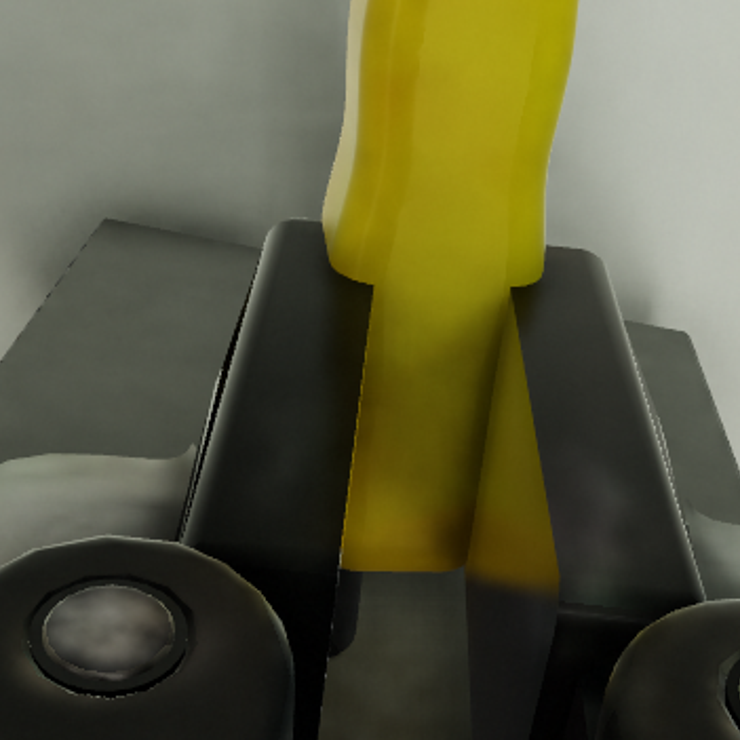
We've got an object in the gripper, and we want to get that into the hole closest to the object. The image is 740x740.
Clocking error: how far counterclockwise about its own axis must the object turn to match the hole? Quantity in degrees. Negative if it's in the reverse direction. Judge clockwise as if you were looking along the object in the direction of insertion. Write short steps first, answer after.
Across its leading end, its midline runs from (313, 535) to (464, 538)
Matched to the hole, that would run from (313, 527) to (465, 546)
So it's rolled about 10° counterclockwise
Final answer: -10
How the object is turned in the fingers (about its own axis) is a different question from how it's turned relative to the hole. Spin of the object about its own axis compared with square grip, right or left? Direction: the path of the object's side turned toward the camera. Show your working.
Across its leading end, its midline runs from (313, 535) to (464, 538)
Square in the fingers, that would run from (313, 528) to (465, 545)
So it's rolled about 9° right
Final answer: Right
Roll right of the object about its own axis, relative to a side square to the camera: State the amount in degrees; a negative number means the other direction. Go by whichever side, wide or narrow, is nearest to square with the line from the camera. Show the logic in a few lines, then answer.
Across its leading end, its midline runs from (313, 535) to (464, 538)
Square to the camera, that would run from (313, 526) to (465, 547)
So it's rolled about 12° right
Final answer: 12
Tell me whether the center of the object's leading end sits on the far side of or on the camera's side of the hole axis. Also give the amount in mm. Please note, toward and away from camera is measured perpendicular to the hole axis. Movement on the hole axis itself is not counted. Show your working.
Leading end at (389, 536), hole at (251, 575)
Gap along the axis ≈ 5.0 mm
Pushed straight in, it lands at (376, 592)
Its miss has a component of 7.4 px away from the camera
Scale that way ≈ 8.66 px/mm
Offset = 7.4 / 8.66 = 0.9 mm
Final answer: Far side, 0.9 mm
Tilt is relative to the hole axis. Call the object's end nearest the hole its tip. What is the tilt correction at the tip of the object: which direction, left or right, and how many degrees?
Left, 4°
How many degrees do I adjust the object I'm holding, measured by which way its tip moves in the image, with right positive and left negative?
-4°
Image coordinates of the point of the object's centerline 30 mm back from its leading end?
(446, 123)
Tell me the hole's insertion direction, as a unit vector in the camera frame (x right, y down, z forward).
[-0.18, 0.86, 0.47]
